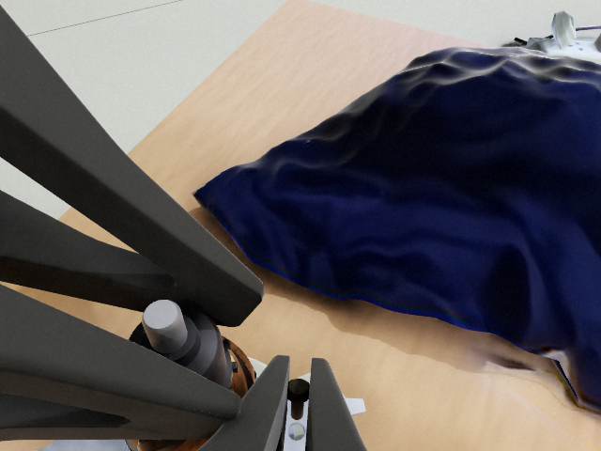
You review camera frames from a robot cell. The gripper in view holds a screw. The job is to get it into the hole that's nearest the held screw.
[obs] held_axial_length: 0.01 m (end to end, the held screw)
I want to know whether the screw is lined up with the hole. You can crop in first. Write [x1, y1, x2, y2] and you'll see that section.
[230, 331, 350, 451]
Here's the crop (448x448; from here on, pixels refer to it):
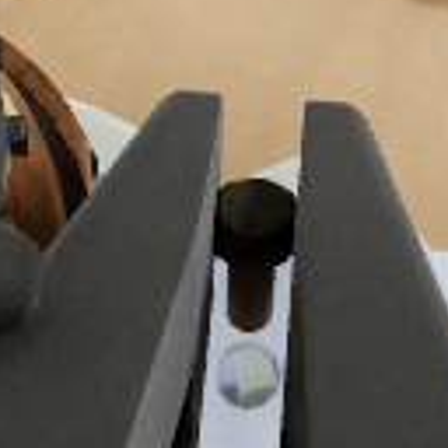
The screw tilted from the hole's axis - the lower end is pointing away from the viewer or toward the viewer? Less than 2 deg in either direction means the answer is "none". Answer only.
toward
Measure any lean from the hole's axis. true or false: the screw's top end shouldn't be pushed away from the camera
true
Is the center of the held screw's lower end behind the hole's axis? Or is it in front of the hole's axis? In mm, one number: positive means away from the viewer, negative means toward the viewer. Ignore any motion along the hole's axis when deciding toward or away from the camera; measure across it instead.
-2
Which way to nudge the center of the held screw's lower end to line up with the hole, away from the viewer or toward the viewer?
away
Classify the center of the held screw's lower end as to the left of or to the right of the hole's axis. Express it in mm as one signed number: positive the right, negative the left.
0
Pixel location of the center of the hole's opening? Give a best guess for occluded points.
[246, 375]
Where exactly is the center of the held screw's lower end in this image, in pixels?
[249, 316]
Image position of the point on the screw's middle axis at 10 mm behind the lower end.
[254, 205]
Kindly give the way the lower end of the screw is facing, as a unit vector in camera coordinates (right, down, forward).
[-0.04, 0.83, 0.56]
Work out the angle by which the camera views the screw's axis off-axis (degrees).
35 deg
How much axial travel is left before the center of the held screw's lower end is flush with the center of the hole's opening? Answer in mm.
16 mm
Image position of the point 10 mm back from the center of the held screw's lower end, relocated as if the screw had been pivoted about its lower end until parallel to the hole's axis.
[254, 252]
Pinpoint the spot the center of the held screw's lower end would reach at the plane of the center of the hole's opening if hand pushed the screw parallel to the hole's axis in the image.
[242, 404]
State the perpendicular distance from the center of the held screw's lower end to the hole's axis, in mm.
2 mm
